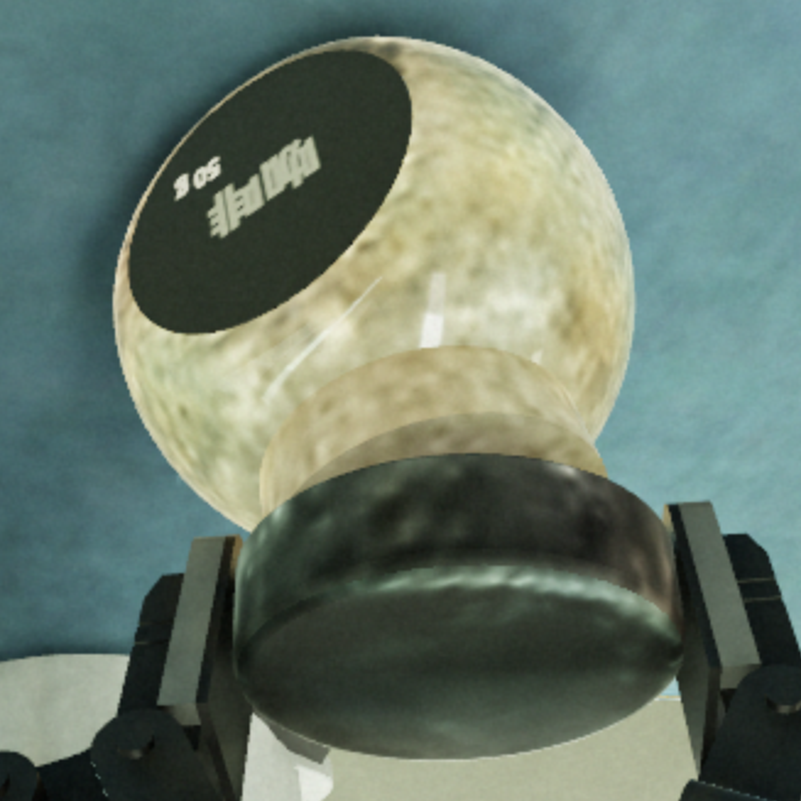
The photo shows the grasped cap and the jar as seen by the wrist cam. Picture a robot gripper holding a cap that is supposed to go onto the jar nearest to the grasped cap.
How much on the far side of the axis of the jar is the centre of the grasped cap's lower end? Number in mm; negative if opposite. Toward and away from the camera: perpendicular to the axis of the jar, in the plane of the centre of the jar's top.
-2.1
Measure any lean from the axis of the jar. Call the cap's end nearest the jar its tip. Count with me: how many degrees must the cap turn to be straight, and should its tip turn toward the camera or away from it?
3 degrees, away from the camera.
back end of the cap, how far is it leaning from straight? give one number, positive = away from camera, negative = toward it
+3°
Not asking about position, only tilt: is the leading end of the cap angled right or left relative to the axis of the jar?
right
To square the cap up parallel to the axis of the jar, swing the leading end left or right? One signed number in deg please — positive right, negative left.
-11
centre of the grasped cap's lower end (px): (455, 579)
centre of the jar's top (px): (442, 534)
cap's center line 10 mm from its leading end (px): (458, 639)
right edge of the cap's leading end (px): (673, 554)
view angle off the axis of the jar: 54 deg
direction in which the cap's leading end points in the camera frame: [-0.06, -0.85, 0.53]
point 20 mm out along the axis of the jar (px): (473, 642)
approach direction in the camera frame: [-0.24, -0.78, 0.58]
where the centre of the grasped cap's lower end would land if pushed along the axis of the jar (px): (440, 526)
